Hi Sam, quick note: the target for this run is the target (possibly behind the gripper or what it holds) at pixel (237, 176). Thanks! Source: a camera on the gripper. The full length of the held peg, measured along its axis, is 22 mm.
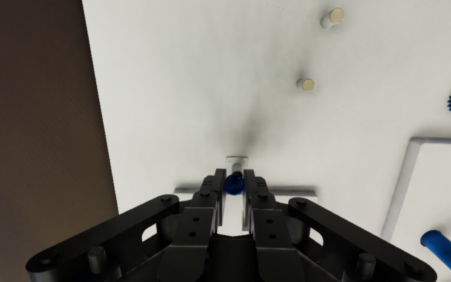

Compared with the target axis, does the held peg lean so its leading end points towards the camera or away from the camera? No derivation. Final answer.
Away
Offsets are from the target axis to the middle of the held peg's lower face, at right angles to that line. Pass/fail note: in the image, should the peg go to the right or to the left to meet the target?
To the right
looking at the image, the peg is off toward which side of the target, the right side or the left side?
the left side
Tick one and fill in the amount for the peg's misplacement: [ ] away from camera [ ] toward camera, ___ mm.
Away from camera, 4 mm
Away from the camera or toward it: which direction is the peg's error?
Away from the camera.
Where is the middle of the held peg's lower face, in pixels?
(234, 183)
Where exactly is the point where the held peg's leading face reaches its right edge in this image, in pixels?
(244, 183)
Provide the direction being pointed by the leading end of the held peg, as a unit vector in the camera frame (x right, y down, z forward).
[0.01, 0.01, 1.00]
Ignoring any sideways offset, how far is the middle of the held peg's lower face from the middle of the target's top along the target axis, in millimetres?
3 mm
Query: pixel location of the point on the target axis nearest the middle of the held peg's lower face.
(237, 177)
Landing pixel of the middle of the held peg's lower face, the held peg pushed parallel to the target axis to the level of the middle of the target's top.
(234, 181)
